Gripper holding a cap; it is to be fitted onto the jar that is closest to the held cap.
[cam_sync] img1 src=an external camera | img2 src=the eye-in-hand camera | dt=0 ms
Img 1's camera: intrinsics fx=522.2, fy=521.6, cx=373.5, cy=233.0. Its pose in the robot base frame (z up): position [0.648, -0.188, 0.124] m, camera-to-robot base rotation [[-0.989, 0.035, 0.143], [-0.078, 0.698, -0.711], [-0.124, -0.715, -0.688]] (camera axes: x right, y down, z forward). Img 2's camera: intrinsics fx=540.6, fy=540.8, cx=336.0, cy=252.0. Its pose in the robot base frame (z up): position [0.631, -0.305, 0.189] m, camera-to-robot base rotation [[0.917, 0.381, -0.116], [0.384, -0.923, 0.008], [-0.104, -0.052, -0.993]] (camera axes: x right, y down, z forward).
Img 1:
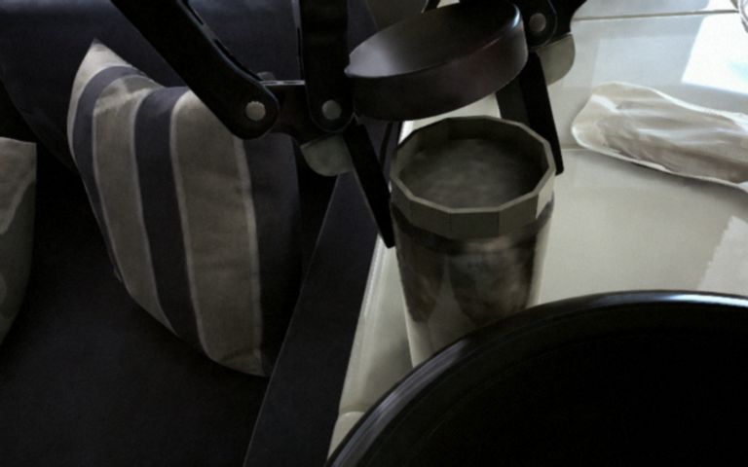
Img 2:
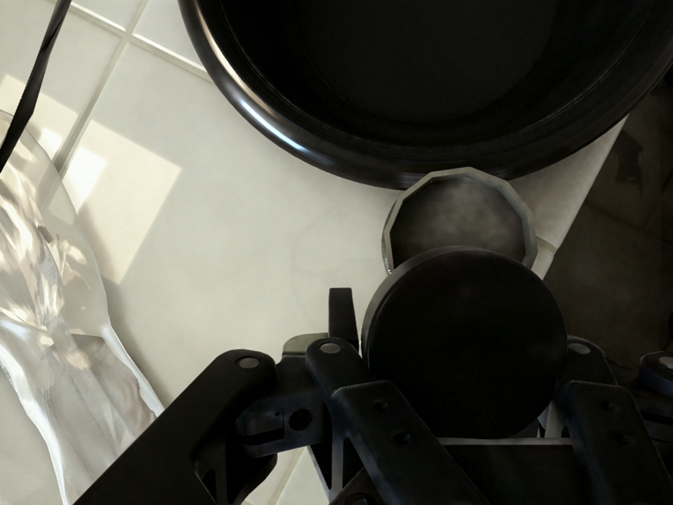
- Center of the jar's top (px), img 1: (470, 159)
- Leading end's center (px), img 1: (438, 77)
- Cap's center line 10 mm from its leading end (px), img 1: (428, 39)
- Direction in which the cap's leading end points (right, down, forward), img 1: [0.33, 0.76, 0.57]
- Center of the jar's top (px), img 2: (459, 241)
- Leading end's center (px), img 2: (454, 339)
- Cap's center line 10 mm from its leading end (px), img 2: (467, 352)
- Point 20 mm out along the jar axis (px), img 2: (471, 235)
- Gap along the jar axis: 9.6 mm
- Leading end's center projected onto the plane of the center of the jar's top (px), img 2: (450, 335)
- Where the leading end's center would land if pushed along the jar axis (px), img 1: (440, 110)

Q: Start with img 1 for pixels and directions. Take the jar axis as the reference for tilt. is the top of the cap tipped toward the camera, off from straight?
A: no

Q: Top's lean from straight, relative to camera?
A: 6° away from the camera.

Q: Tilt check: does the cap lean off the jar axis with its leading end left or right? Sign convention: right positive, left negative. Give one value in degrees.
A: 13

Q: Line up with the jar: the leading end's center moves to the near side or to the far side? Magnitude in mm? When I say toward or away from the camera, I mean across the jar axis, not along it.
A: Near side, 22.7 mm

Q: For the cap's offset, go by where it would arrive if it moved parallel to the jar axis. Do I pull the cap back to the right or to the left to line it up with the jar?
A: right
